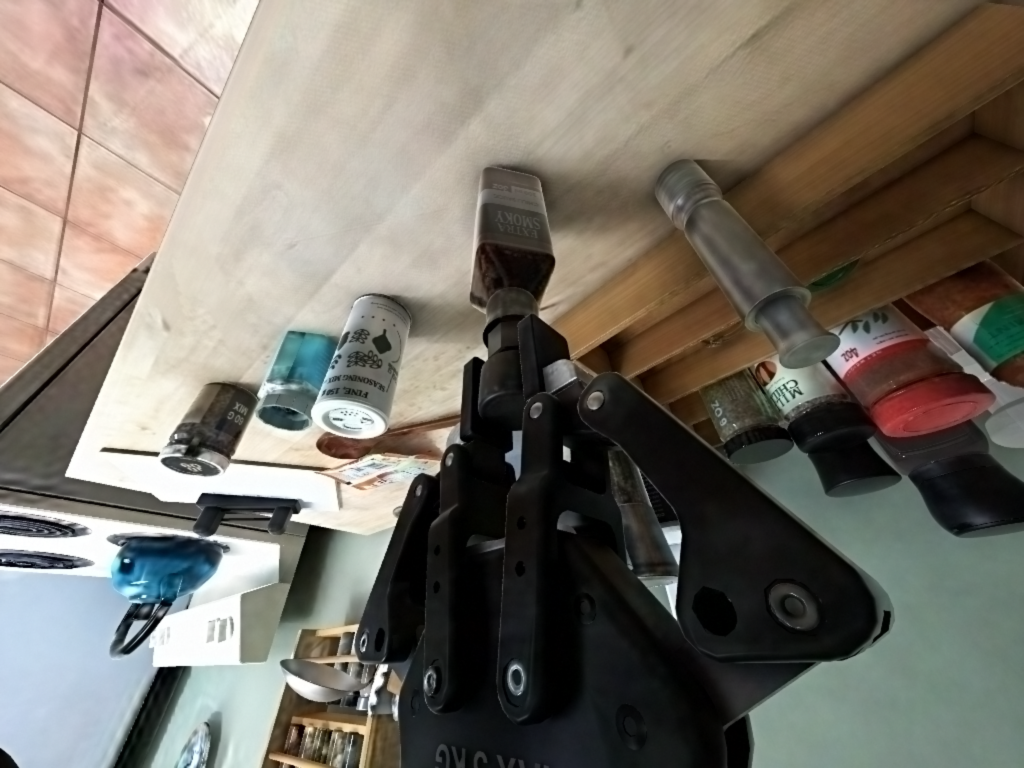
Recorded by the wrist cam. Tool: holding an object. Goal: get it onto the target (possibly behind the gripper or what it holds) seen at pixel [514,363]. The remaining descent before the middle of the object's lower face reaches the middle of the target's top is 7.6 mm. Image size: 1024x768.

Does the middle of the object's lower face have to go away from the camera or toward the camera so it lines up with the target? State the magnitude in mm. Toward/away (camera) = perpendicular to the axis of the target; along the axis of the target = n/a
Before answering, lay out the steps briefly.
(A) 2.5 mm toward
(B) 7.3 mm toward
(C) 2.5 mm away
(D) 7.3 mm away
Leading end at [515, 373], target at [514, 363]
Gap along the axis ≈ 7.6 mm
Pushed straight on, it lands at [514, 359]
Its miss has a component of 4.1 px toward the camera
Scale that way ≈ 1.63 px/mm
Offset = 4.1 / 1.63 = 2.5 mm
Answer: C
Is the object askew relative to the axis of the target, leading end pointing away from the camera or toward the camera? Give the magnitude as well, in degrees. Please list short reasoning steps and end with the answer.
Leading end at [515, 373]
10 mm back along its center line: [515, 394]
If it were straight, that would be at [516, 394]
The difference has a component of 0.1 px toward the camera
At about 1.58 px/mm, that's 0.1 / 1.58 = 0.1 mm
Its back end leans asin(0.1 / 10) = 1° that way, so its leading end points away from the camera
Answer: away, 1°
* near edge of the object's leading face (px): [513, 349]
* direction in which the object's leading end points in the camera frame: [-0.02, -0.78, 0.62]
